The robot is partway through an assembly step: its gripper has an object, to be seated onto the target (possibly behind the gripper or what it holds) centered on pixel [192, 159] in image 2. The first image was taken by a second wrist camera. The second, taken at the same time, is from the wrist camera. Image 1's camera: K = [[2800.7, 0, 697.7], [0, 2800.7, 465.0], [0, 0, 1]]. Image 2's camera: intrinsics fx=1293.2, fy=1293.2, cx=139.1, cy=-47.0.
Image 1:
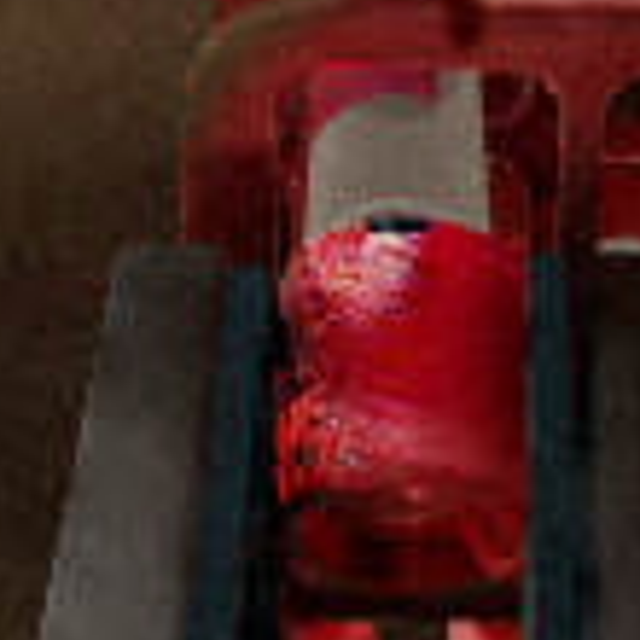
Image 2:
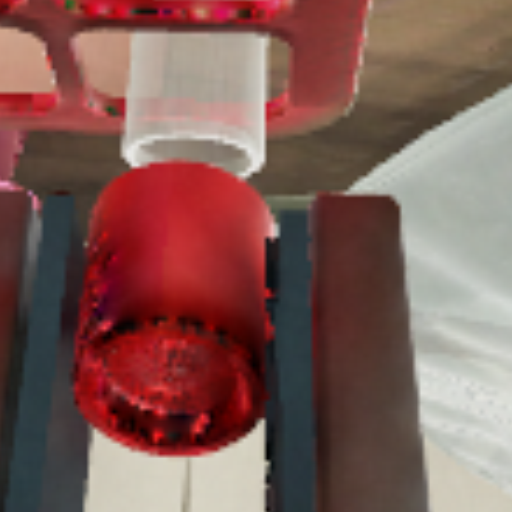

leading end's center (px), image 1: (408, 288)
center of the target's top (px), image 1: (397, 282)
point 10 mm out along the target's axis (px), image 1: (396, 365)
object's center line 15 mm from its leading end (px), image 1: (404, 516)
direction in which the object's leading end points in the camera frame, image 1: [-0.04, -0.86, 0.51]
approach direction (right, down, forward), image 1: [-0.09, -0.52, 0.85]
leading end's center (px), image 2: (182, 227)
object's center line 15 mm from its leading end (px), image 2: (170, 380)
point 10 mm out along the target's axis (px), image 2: (186, 284)
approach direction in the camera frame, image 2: [0.07, -0.87, 0.50]
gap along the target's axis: 4.9 mm
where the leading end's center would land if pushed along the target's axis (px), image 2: (185, 169)
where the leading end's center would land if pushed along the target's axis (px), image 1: (408, 249)
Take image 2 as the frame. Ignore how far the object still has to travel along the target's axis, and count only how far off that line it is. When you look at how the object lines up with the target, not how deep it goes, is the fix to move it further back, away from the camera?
No
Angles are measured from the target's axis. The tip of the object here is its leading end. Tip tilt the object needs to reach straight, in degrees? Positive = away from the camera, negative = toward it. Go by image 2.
-28°
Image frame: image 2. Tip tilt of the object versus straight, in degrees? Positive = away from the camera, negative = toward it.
+28°
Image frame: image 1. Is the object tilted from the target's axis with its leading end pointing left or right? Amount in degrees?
right, 1°
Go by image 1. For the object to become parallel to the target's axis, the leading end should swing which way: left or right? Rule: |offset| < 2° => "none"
none
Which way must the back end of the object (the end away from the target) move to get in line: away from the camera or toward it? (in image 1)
Toward it
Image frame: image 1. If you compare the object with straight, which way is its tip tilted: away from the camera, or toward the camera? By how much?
Toward the camera, 28 degrees
